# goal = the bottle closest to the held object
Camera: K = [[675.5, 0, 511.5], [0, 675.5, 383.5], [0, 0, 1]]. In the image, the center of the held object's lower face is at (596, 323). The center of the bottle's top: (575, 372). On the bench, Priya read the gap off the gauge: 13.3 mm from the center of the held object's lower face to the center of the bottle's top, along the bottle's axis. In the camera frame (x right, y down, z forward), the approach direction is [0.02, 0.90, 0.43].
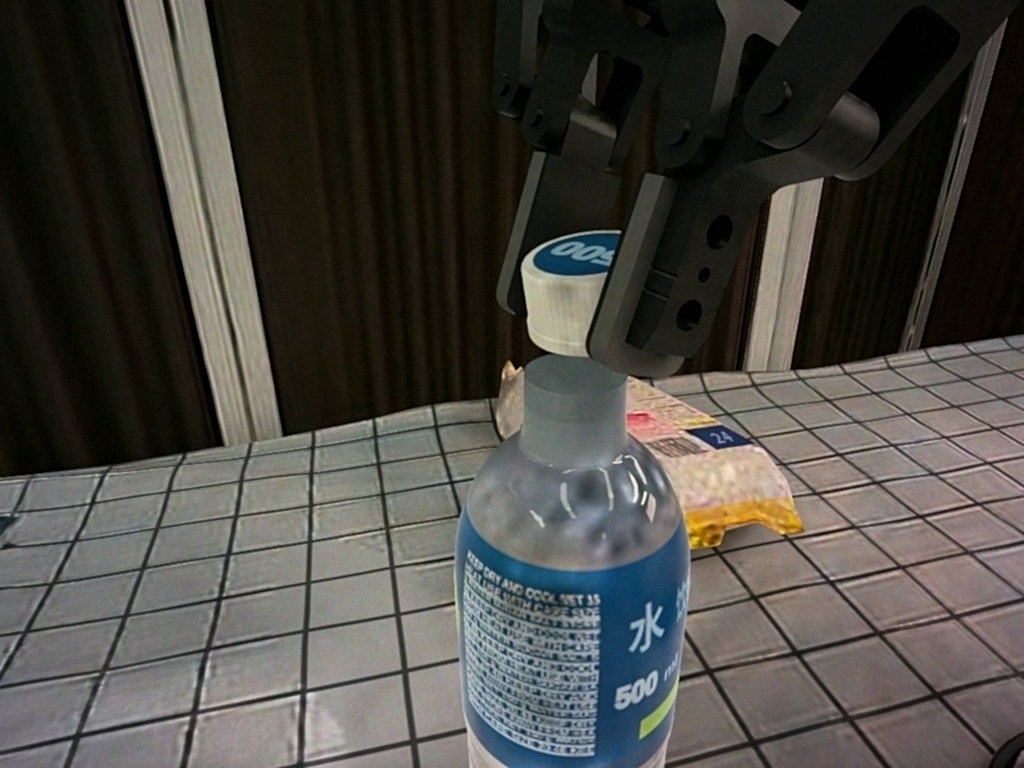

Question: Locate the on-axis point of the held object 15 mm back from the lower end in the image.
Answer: (590, 262)

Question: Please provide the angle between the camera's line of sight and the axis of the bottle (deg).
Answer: 66°

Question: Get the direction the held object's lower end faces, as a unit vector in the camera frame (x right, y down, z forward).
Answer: [0.15, 0.85, 0.51]

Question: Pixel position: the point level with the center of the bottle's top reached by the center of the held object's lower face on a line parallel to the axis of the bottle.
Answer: (594, 375)

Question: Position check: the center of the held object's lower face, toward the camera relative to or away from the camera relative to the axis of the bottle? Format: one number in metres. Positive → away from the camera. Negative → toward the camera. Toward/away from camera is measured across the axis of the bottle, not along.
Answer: -0.0018

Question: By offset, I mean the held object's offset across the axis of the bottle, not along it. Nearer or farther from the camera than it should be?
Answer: nearer

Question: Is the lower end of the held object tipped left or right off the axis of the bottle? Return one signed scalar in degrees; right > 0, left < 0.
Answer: +7

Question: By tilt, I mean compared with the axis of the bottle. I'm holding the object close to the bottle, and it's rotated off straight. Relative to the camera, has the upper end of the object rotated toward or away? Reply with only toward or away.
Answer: toward

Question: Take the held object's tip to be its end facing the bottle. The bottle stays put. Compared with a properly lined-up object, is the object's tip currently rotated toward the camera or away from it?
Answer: The tip is rotated 6° away from the camera.

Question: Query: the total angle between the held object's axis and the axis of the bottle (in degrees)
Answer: 10°
